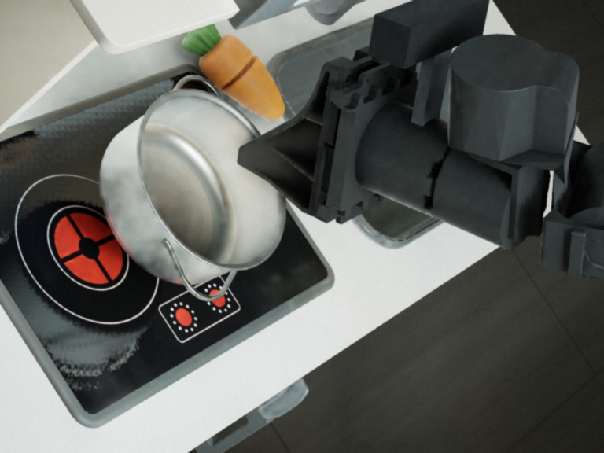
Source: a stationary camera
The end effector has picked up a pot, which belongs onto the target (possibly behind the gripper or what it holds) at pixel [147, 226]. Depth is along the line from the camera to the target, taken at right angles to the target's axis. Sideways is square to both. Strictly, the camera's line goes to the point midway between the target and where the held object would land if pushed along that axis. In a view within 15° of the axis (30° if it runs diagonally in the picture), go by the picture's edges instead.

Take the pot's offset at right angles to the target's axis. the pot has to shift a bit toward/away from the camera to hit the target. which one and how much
away, 18 mm

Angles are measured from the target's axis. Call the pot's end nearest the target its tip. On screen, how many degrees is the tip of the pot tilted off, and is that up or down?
8°, up

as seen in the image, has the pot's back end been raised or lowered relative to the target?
it's been lowered.
